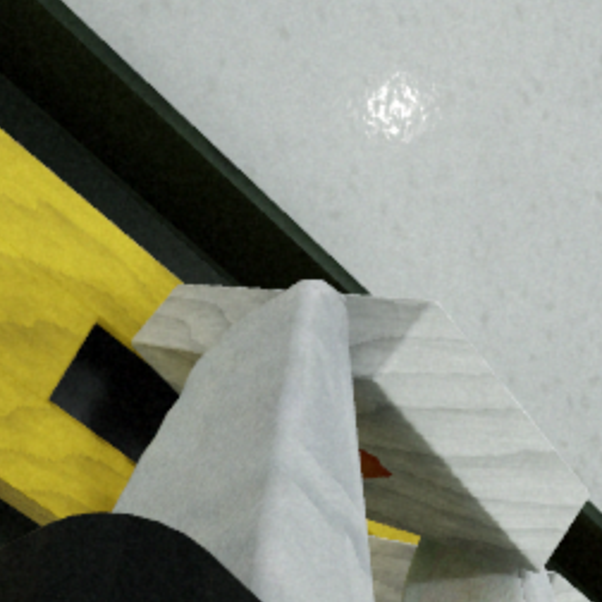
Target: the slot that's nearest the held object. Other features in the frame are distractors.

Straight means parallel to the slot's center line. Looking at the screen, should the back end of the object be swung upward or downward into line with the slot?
upward
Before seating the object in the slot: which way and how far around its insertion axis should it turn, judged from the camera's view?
counterclockwise 7°
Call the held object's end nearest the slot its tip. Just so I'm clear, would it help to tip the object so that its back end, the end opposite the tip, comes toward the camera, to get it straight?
No
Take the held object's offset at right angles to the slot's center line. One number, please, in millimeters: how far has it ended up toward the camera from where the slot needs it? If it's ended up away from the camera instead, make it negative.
-5.0 mm
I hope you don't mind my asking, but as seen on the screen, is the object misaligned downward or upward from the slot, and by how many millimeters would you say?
Upward, 6.4 mm
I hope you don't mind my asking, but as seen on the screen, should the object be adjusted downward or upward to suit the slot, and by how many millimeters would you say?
Downward, 6.4 mm
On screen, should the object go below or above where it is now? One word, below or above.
below
